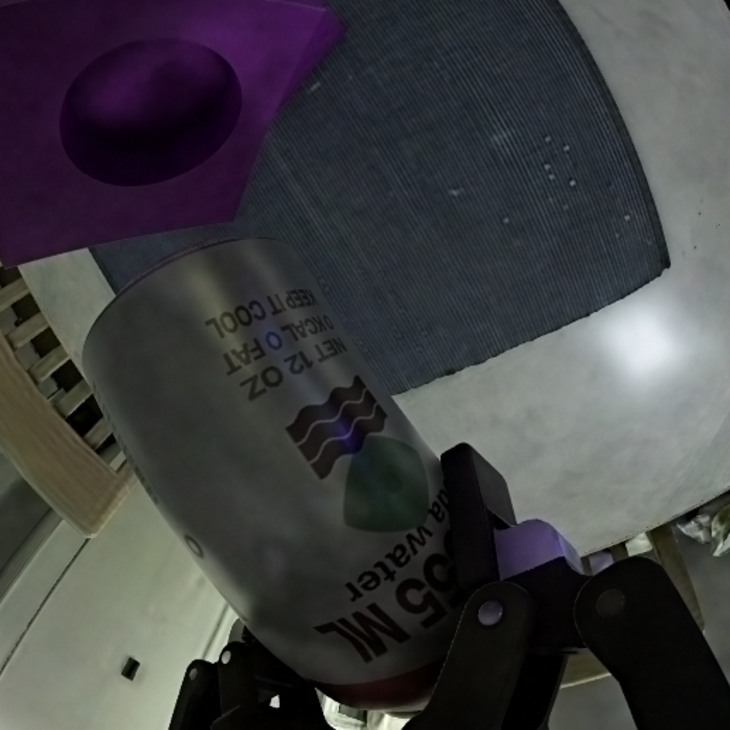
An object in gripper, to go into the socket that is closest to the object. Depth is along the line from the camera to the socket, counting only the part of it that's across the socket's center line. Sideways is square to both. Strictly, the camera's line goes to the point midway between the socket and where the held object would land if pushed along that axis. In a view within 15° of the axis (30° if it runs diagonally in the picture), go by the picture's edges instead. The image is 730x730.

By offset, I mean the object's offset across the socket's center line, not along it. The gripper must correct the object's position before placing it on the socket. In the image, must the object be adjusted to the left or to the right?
To the left

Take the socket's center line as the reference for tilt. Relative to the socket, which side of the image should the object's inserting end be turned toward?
Right
